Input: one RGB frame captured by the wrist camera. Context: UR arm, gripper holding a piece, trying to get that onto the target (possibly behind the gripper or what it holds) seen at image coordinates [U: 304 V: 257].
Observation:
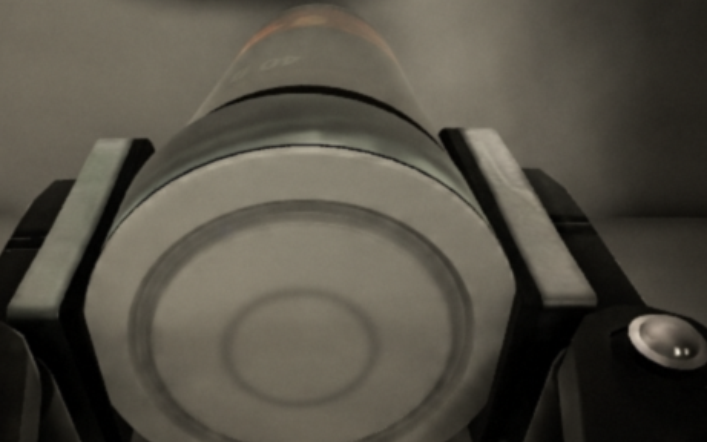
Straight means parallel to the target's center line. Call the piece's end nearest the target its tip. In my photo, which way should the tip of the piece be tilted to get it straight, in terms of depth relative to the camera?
Away from the camera

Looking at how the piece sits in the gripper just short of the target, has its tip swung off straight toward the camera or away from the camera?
Its tip has swung 5° toward the camera.

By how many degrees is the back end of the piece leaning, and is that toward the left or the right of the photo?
4°, toward the right.

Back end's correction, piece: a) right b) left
b

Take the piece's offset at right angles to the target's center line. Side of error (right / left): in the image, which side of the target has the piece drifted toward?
Left

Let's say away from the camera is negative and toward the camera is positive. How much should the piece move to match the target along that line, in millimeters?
-1.0 mm
